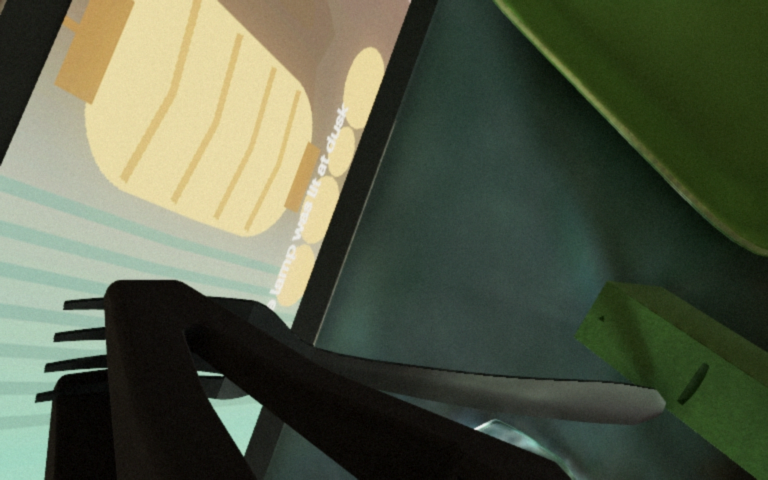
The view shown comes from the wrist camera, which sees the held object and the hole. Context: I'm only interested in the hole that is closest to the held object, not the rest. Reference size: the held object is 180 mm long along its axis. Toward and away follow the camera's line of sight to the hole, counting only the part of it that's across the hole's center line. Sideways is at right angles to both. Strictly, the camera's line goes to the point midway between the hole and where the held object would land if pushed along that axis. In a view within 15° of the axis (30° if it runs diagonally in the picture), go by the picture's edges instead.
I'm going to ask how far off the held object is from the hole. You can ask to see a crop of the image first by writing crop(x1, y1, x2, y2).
crop(540, 300, 720, 480)
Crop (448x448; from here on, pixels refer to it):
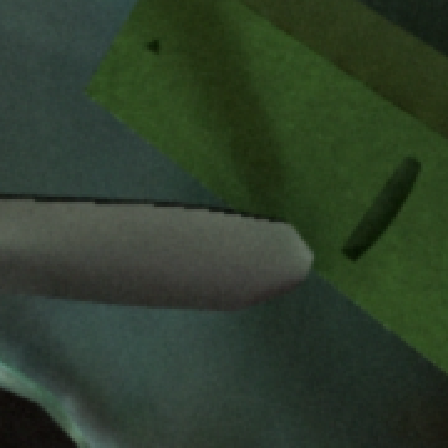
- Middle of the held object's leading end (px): (301, 272)
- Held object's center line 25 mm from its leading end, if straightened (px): (213, 290)
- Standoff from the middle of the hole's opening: 3 mm
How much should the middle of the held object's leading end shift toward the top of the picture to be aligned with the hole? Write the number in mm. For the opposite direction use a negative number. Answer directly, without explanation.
6
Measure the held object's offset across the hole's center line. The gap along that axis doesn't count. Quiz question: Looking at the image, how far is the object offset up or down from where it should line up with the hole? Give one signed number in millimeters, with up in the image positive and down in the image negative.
-6 mm
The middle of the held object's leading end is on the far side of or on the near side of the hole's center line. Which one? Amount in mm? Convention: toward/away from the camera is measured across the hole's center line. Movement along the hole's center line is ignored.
11 mm to the far side
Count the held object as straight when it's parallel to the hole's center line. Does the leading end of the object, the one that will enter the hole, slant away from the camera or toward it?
toward
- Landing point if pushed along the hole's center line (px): (311, 270)
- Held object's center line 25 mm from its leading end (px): (179, 256)
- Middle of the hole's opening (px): (383, 210)
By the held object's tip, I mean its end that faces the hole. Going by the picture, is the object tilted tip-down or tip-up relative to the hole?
tip-down
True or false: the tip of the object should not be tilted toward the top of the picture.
False
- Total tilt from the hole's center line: 13°
